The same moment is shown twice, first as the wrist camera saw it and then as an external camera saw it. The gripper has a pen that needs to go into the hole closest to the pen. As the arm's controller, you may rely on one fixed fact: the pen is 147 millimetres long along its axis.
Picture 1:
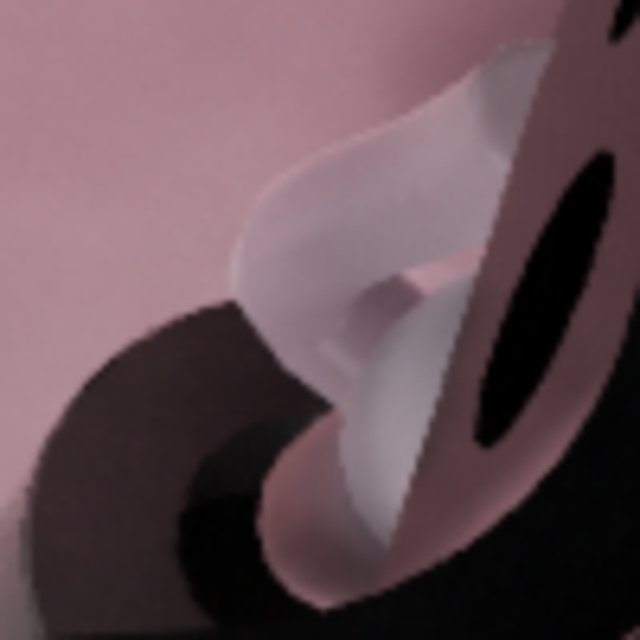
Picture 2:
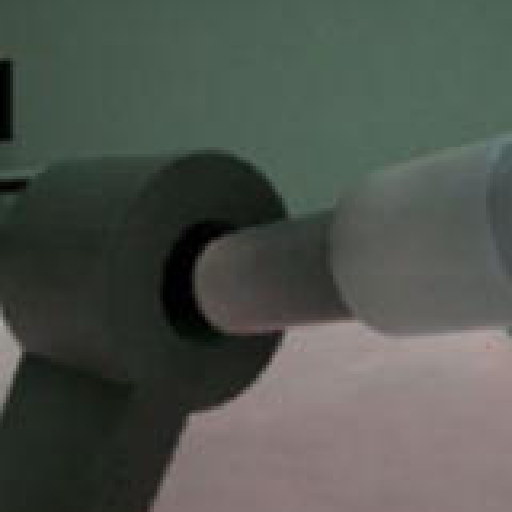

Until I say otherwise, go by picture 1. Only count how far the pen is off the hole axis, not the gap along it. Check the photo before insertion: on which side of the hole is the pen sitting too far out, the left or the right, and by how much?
The right, 1.0 mm
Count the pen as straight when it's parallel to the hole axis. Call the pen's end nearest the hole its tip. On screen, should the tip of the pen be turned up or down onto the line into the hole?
down
